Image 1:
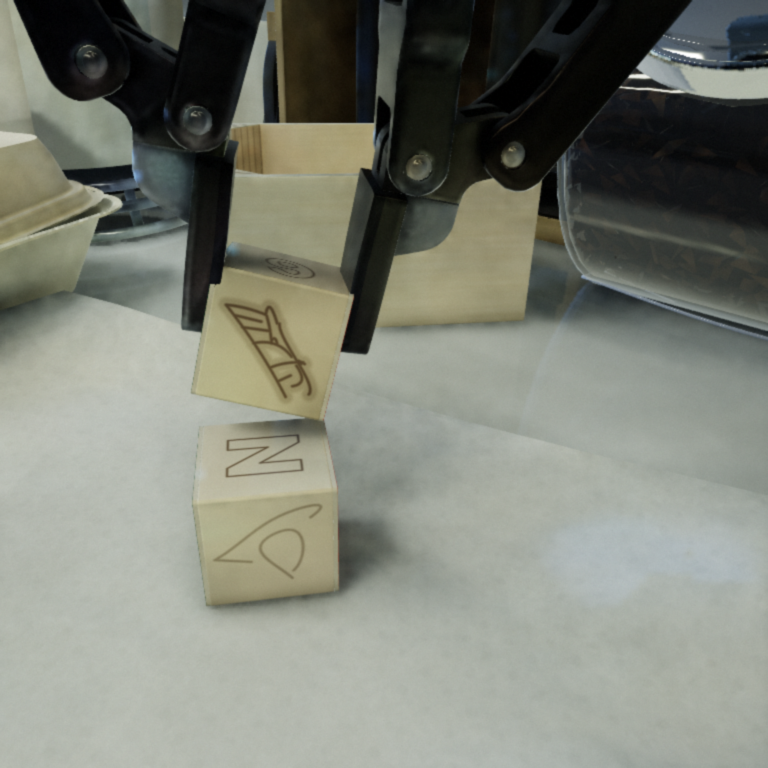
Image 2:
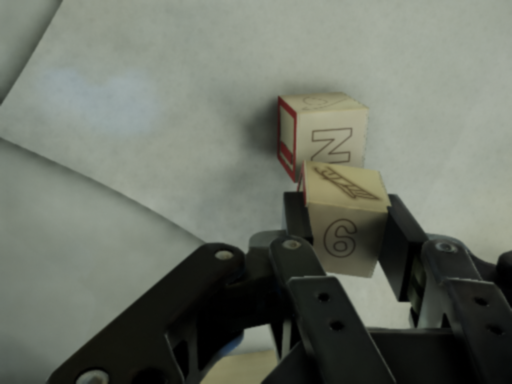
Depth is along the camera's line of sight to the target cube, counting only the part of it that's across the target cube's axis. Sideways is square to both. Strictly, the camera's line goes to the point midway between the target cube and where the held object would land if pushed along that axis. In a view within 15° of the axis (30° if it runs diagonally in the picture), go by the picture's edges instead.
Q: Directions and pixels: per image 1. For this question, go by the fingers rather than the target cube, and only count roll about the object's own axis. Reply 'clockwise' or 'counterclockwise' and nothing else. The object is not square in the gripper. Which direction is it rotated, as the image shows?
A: clockwise
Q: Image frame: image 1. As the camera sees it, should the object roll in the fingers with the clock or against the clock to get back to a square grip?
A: against the clock
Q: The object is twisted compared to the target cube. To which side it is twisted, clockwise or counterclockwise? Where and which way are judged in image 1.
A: Clockwise
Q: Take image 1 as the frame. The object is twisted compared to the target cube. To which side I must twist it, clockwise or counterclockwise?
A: Counterclockwise
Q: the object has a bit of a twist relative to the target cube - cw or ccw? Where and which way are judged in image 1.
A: cw
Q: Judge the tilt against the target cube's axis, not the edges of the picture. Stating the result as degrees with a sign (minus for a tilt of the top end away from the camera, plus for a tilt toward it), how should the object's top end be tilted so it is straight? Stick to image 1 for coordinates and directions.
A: +6°
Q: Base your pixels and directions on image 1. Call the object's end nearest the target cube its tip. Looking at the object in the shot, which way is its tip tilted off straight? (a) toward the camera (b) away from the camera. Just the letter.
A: a
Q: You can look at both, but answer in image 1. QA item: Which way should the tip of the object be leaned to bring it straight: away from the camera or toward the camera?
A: The tip should be leaned 6° away from the camera.
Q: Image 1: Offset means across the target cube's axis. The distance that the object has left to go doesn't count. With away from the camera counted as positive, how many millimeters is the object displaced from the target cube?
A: 18.5 mm
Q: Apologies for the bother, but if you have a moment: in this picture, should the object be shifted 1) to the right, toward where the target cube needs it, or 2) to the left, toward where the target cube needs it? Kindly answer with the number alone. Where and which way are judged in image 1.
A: 2
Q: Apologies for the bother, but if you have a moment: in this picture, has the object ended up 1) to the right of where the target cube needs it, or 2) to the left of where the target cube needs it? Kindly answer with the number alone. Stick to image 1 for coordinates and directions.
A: 1
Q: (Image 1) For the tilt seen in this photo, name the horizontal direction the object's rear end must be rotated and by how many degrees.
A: Left, 15°
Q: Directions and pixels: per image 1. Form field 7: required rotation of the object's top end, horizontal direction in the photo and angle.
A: Left, 15°
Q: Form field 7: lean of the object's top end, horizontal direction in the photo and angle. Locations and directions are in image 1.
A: Right, 15°
